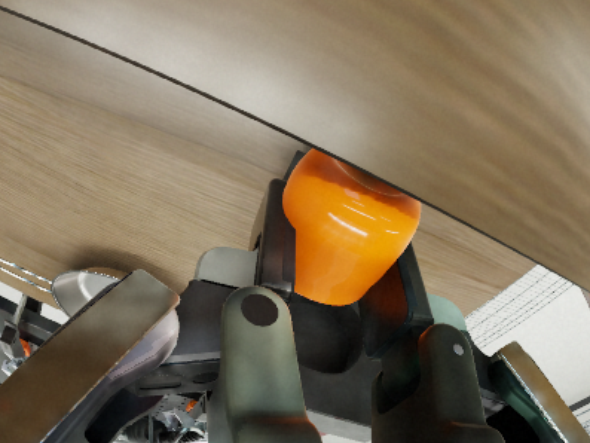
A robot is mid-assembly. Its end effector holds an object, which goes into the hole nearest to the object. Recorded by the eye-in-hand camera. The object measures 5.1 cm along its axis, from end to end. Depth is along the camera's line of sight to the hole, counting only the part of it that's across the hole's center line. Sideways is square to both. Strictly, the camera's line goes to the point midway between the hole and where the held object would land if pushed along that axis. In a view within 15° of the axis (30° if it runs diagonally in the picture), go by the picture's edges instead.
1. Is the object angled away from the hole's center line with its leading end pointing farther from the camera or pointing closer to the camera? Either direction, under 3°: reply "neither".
neither
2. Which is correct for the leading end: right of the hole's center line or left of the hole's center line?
Left
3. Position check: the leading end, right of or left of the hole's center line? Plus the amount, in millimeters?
Left, 13.3 mm
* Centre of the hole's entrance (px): [319, 327]
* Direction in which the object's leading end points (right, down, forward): [-0.42, 0.68, 0.60]
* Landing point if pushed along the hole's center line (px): [280, 317]
